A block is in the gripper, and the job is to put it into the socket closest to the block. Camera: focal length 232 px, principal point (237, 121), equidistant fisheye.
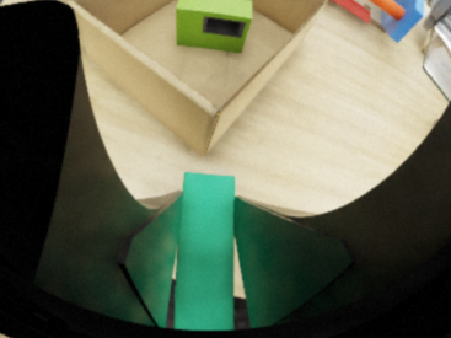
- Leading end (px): (209, 178)
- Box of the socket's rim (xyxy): [205, 18, 242, 36]
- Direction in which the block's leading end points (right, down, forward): [0.01, -0.82, 0.58]
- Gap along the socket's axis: 124 mm
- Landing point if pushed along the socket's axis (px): (223, 27)
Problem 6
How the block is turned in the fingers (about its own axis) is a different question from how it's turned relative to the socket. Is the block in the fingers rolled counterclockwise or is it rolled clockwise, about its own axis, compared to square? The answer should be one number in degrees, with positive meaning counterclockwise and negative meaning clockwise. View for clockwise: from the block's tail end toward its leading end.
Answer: +2
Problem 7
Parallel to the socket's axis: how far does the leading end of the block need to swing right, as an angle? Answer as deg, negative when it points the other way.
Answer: 0
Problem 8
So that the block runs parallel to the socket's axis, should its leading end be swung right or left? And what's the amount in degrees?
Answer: 0°
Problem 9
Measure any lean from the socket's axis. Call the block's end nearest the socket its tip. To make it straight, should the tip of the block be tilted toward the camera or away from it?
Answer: The tip should be tilted 10° toward the camera.
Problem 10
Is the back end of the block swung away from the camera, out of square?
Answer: No
